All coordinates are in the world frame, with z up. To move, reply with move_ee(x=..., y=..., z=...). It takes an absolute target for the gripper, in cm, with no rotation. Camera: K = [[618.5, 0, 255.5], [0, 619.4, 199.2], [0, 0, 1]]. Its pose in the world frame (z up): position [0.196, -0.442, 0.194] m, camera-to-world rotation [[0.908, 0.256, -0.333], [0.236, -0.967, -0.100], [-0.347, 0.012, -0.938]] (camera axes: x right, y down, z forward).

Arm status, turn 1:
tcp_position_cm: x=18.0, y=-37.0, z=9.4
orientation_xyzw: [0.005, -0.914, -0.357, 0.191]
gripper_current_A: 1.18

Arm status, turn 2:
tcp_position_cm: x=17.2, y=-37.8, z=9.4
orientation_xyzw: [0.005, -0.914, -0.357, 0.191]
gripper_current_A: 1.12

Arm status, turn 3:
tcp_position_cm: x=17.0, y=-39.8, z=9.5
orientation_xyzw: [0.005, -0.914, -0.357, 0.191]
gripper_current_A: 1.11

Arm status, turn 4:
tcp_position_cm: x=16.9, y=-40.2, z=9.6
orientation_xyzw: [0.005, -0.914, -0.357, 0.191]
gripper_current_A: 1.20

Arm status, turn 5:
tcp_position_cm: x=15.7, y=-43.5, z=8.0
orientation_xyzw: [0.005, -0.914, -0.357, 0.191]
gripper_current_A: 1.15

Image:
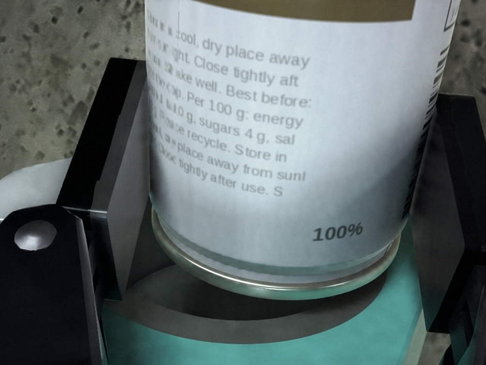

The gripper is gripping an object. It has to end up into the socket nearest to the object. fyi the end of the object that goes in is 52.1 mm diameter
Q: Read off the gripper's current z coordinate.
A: 8.0
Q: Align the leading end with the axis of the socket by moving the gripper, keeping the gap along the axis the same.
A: move_ee(x=14.9, y=-43.6, z=8.2)
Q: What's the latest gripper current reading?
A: 1.15 A
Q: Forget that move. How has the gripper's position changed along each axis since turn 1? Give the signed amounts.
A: x=-2.3, y=-6.5, z=-1.4
